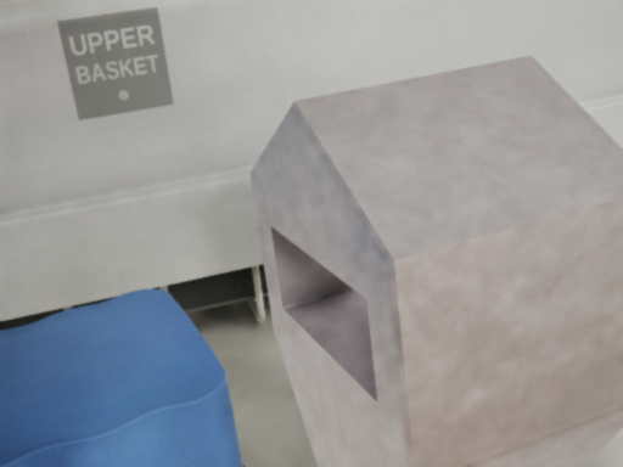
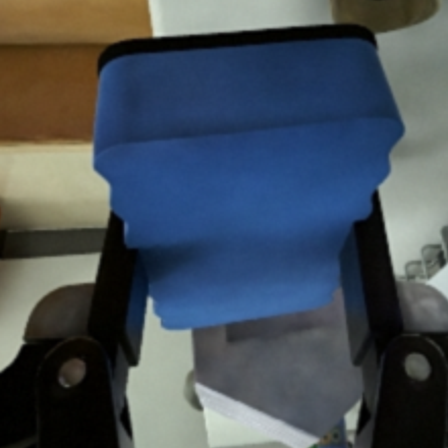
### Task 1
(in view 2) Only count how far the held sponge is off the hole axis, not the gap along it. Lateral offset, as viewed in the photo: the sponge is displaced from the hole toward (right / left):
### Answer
Left
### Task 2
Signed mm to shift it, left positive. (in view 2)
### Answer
-18.8 mm
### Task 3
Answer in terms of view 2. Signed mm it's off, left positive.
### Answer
18.8 mm
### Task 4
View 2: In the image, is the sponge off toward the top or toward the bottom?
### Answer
Bottom
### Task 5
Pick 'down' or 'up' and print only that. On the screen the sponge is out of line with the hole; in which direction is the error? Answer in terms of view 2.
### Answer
down
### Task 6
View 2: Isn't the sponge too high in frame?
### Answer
No
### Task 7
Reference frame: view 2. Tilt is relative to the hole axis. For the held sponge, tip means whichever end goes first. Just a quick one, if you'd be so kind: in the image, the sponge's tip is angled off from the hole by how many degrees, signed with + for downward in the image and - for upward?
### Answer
+2°
